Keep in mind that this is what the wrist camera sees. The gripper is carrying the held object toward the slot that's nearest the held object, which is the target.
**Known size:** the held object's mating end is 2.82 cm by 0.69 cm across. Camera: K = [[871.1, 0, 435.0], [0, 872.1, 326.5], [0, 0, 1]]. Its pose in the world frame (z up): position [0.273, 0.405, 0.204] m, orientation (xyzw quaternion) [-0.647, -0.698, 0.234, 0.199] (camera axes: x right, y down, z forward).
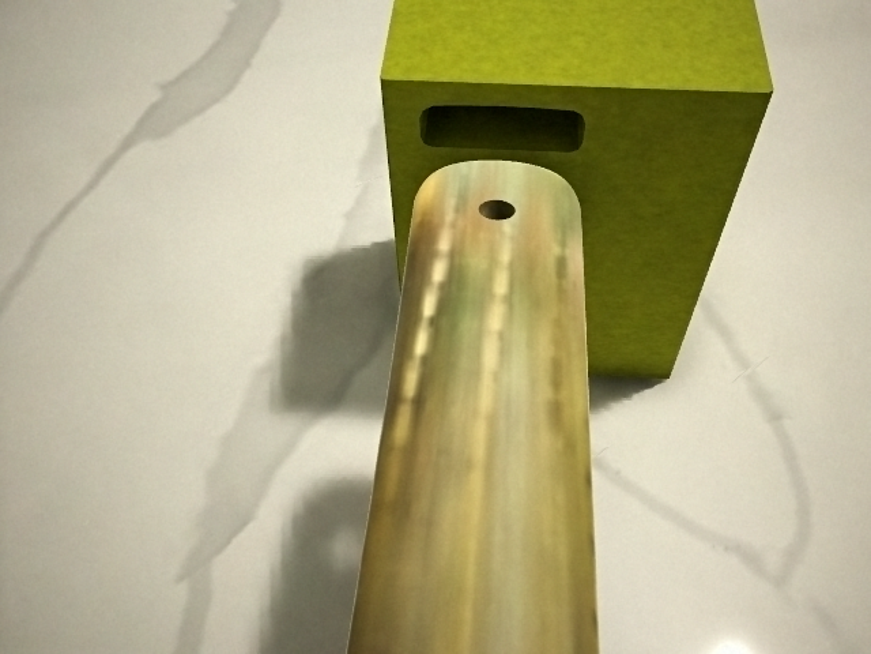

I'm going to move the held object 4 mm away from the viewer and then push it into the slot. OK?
Not yet. Tilt the held object's back end 14° away from the viewer, pivoting on its leading end. Then make that move, and slide it straight in.
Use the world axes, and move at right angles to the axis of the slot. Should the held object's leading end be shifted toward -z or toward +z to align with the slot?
-z
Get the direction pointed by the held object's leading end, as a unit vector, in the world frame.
[-0.97, 0.00, -0.24]
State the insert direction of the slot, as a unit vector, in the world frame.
[-1.00, 0.00, 0.00]
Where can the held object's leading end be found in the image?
[498, 171]
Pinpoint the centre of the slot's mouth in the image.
[501, 128]
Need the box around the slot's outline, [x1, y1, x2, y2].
[420, 105, 584, 151]
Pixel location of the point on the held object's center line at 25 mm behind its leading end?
[493, 251]
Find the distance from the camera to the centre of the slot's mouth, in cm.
17.7 cm
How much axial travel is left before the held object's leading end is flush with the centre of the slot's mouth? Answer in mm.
16 mm
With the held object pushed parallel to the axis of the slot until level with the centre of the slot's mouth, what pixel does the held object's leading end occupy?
[502, 111]
